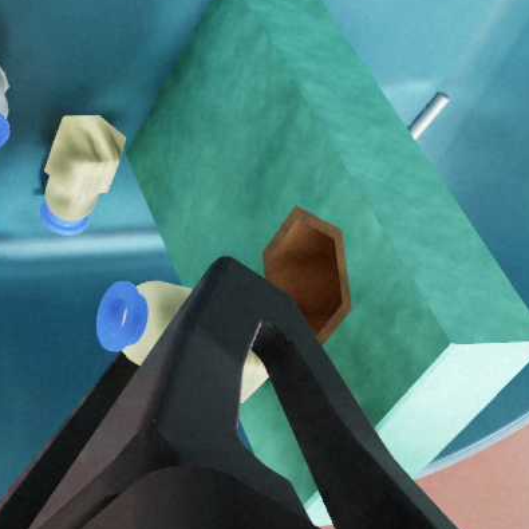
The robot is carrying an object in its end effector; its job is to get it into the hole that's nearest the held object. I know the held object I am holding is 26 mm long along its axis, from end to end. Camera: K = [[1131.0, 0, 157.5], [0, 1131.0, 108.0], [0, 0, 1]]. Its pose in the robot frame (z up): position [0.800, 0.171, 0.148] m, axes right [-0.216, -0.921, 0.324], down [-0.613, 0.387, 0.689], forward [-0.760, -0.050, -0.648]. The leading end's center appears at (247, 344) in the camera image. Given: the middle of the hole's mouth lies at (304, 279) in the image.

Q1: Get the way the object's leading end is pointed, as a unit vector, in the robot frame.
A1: [-0.73, -0.67, 0.13]
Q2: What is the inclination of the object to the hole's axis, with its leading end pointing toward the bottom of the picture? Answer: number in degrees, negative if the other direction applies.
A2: 11.4
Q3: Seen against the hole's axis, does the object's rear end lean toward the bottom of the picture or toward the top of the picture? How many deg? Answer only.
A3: Up, 11.4 deg
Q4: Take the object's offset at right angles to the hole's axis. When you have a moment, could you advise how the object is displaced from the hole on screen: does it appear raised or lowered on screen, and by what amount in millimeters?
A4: Lowered, 10 mm
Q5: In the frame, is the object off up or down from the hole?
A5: down
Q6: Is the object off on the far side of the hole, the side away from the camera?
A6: Yes
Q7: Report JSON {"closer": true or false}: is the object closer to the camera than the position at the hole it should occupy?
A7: {"closer": false}
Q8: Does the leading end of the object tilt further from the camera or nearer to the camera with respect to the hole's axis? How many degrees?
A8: Further, 2.9 deg
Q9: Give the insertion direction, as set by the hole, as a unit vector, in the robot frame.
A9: [-0.62, -0.78, 0.00]
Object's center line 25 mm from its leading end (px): (119, 316)
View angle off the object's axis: 52.0 deg
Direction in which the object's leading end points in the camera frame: [0.81, 0.28, 0.51]
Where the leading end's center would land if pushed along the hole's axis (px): (294, 343)
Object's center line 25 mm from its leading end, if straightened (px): (112, 349)
